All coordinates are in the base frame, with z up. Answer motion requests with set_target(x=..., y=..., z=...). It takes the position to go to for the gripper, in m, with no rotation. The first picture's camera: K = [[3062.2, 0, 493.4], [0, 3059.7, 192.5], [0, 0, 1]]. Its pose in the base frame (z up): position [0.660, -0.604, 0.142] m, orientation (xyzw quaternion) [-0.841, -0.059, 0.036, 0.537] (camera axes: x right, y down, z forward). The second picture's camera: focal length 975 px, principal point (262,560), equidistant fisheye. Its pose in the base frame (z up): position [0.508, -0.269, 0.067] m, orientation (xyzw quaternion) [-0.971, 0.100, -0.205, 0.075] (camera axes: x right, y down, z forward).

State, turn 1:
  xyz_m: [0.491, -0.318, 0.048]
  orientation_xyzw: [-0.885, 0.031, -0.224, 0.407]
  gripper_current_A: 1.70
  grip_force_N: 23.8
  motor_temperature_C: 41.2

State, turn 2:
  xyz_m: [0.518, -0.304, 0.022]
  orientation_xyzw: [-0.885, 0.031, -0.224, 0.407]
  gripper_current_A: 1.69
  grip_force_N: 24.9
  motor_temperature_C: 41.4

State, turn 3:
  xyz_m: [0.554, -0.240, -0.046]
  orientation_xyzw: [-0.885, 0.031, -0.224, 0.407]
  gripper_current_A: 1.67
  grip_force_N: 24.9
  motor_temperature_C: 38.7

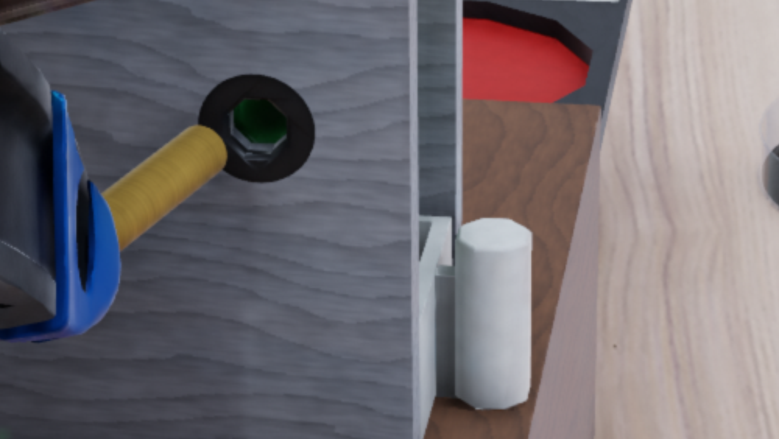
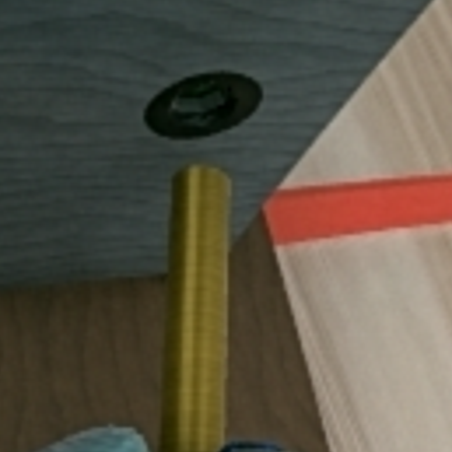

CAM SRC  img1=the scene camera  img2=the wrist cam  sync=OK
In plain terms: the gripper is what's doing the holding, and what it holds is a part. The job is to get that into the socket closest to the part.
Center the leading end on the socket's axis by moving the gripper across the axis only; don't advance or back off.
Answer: set_target(x=0.559, y=-0.240, z=-0.049)
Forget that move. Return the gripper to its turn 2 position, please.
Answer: set_target(x=0.518, y=-0.304, z=0.022)
